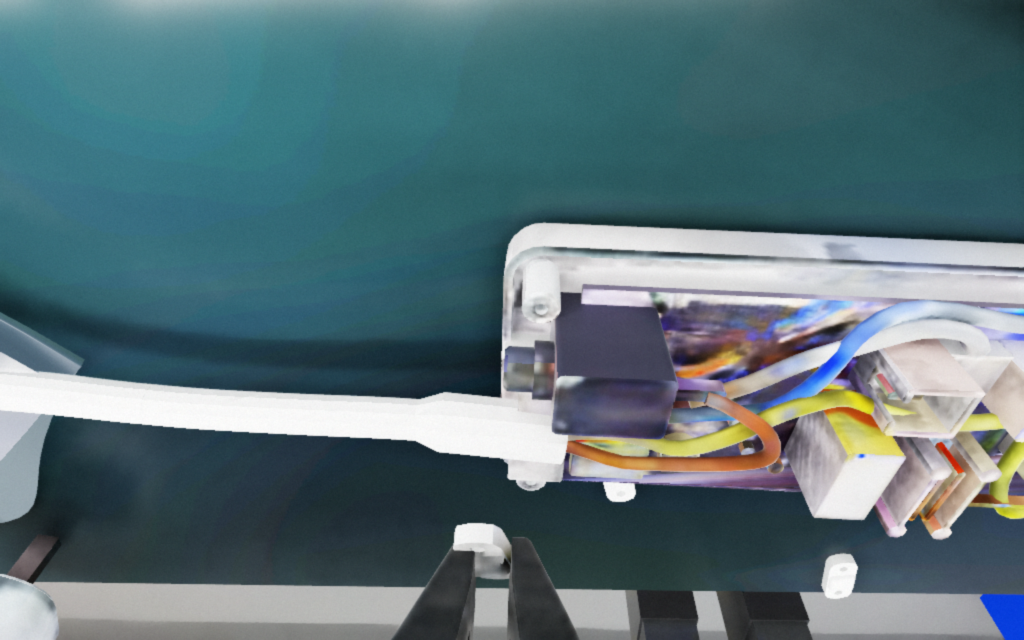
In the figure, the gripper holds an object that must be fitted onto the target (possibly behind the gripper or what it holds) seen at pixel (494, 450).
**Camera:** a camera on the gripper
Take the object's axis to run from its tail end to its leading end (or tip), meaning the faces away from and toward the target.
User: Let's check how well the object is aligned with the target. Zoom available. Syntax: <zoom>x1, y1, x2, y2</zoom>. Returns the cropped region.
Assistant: <zoom>390, 370, 640, 620</zoom>
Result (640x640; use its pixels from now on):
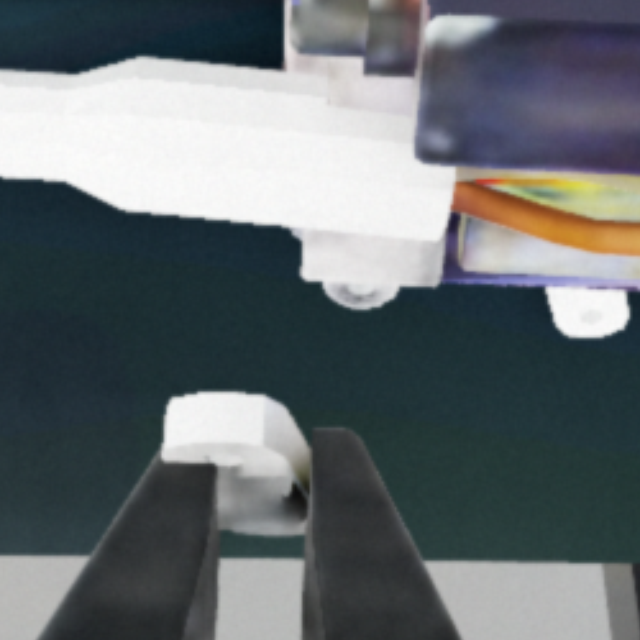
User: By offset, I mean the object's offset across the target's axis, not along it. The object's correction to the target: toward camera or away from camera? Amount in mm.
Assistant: Toward camera, 4 mm.
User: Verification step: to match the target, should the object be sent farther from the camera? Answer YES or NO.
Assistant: NO
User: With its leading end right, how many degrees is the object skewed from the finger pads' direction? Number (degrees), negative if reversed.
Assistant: 0
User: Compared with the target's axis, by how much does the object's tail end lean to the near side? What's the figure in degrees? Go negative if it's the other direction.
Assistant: -14
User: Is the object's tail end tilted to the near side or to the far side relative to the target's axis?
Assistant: far side
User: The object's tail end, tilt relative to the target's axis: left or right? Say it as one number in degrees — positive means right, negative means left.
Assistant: +1
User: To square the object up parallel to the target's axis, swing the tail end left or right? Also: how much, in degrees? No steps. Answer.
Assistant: 1° left
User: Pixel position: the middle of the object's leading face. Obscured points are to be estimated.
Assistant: (251, 446)
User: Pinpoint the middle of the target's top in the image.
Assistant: (268, 205)
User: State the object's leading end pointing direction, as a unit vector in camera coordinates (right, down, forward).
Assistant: [0.03, -0.78, 0.62]
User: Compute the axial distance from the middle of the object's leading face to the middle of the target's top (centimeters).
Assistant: 1.8
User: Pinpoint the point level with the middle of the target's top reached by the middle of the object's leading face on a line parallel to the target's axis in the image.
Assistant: (267, 237)
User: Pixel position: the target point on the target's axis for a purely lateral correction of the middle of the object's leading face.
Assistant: (251, 413)
